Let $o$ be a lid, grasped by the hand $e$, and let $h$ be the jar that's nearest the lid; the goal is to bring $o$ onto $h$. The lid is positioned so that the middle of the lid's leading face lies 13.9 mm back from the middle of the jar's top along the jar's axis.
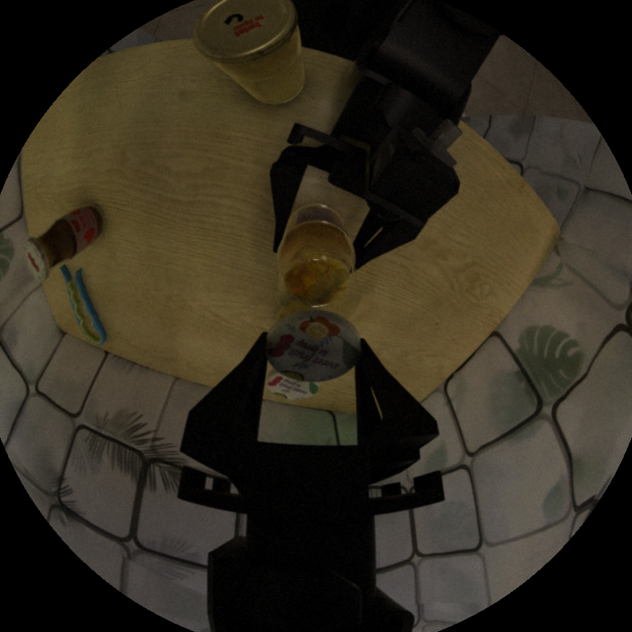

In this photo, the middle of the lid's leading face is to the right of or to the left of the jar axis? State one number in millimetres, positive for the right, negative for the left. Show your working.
Leading end at (313, 346), jar at (317, 298)
Gap along the axis ≈ 13.9 mm
Pushed straight on, it lands at (313, 331)
Its miss has a component of 4.9 px to the left
Scale that way ≈ 1.58 px/mm
Offset = 4.9 / 1.58 = 3.1 mm
Answer: -3.1

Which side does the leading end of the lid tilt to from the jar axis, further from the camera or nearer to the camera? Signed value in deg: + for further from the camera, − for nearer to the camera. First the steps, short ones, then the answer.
If it were straight, the lid would be seen about 47° from end-on
It's seen about 47° from end-on
Its rear end leans 47 - 47 = 0°
Answer: 0

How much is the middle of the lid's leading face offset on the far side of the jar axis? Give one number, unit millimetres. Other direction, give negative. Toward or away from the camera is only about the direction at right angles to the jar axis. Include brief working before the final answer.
Leading end at (313, 346), jar at (317, 298)
Gap along the axis ≈ 13.9 mm
Pushed straight on, it lands at (313, 331)
Its miss has a component of 32.8 px further from the camera
Scale that way ≈ 1.22 px/mm
Offset = 32.8 / 1.22 = 26.9 mm
Answer: +26.9

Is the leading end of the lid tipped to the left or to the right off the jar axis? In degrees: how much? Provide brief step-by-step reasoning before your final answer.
Leading end at (313, 346)
10 mm back along its center line: (313, 358)
If it were straight, that would be at (313, 358)
The difference has a component of 0.0 px to the left
At about 1.67 px/mm, that's 0.0 / 1.67 = 0.0 mm
Its rear end leans asin(0.0 / 10) = 0° that way
Answer: 0°
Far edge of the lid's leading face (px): (314, 373)
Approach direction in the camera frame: [-0.02, -0.64, 0.77]
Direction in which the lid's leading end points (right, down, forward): [-0.01, -0.64, 0.77]
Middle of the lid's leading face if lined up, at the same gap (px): (317, 312)
